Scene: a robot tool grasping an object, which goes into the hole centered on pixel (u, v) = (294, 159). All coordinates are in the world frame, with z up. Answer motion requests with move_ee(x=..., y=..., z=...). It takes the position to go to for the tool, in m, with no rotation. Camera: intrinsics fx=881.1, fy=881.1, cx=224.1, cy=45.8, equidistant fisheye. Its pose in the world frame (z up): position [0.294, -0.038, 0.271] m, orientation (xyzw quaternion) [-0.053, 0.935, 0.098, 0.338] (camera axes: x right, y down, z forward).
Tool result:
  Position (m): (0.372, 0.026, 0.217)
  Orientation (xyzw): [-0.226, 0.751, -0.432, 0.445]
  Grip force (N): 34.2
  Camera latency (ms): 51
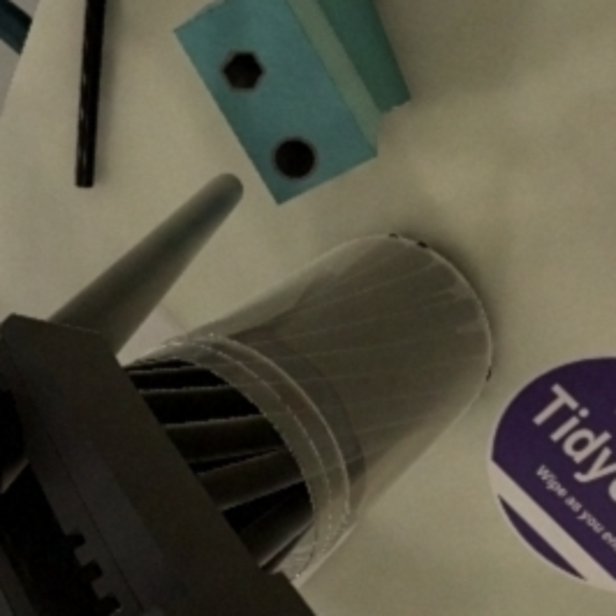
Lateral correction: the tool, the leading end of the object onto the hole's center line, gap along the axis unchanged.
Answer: move_ee(x=0.355, y=0.020, z=0.208)
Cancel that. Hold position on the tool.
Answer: move_ee(x=0.372, y=0.026, z=0.217)
